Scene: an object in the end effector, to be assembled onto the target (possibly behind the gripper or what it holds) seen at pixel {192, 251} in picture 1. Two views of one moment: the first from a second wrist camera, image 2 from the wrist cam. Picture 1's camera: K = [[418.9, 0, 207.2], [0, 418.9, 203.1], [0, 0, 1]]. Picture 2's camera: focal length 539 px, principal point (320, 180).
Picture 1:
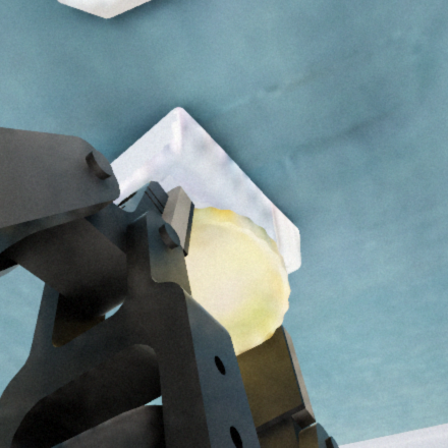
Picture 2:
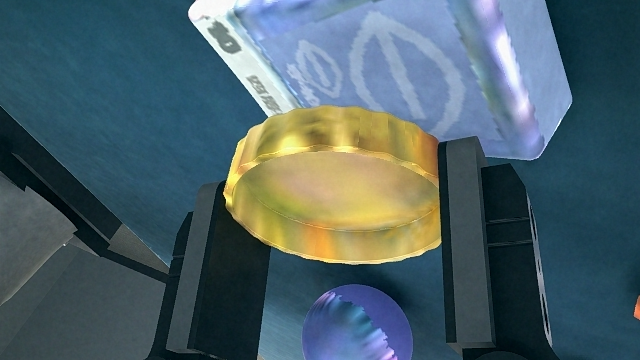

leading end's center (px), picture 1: (209, 276)
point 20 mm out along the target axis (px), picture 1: (193, 296)
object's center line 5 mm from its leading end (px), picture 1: (207, 285)
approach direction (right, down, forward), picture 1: [-0.03, -0.65, 0.76]
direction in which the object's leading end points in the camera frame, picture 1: [0.08, -0.36, 0.93]
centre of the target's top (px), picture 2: (350, 85)
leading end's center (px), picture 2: (343, 176)
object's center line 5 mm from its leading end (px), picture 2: (341, 195)
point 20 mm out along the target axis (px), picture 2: (310, 153)
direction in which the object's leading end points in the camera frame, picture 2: [0.11, -0.84, 0.54]
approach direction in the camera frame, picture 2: [0.44, -0.78, 0.44]
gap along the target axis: 18.4 mm
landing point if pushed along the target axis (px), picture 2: (376, 113)
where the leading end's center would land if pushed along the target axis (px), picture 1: (207, 235)
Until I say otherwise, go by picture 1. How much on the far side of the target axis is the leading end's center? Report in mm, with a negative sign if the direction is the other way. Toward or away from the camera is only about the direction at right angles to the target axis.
-7.9
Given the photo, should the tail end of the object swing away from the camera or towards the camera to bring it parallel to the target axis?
away
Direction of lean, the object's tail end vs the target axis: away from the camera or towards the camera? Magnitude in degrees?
19° towards
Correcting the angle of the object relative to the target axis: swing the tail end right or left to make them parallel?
right
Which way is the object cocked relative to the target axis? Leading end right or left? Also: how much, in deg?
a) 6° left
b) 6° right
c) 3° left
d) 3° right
b
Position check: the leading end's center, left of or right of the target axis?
right
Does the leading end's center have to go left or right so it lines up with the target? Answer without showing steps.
left
